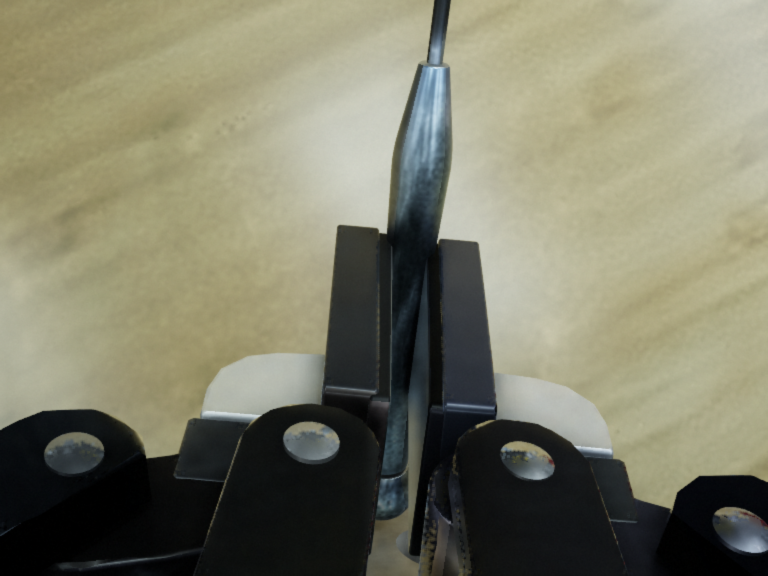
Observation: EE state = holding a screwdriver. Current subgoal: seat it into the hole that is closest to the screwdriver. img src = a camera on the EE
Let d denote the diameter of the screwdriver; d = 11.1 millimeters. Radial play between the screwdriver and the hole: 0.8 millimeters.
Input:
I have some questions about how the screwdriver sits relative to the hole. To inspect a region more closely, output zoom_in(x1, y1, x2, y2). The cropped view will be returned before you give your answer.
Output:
zoom_in(170, 126, 620, 576)
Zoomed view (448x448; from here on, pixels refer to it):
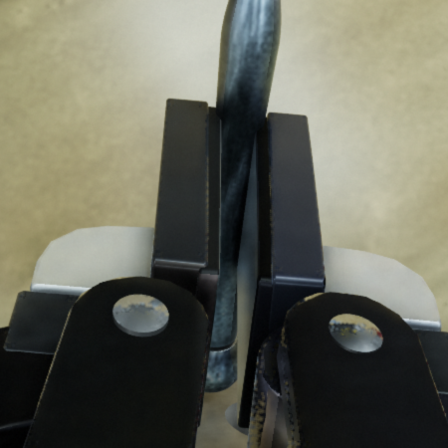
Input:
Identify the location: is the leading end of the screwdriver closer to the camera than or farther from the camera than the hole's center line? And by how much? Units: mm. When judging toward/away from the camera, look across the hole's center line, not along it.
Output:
4.8 mm farther
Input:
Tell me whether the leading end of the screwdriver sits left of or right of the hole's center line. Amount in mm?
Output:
10.0 mm left
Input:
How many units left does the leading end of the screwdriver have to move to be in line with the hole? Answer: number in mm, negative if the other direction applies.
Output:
-10.0
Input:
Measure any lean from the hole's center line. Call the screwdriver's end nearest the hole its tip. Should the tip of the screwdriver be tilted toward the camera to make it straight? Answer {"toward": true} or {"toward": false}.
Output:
{"toward": true}
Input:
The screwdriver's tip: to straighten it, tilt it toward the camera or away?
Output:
Toward, by 16°.
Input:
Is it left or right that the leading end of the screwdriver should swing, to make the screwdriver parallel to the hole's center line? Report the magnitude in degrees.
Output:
1 deg left
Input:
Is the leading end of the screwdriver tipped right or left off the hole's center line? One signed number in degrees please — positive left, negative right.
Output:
-1
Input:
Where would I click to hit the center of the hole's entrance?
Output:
(267, 420)
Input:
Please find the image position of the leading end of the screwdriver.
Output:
(206, 375)
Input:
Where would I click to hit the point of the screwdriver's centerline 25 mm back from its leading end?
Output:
(225, 233)
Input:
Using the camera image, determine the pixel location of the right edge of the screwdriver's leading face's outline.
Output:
(239, 380)
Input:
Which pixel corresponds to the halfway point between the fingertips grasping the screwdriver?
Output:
(231, 167)
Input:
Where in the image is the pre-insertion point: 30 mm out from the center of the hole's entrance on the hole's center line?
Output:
(301, 222)
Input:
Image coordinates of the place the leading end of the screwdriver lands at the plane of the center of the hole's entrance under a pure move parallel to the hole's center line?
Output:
(203, 394)
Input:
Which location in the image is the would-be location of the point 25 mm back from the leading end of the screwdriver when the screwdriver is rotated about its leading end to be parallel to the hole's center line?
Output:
(231, 216)
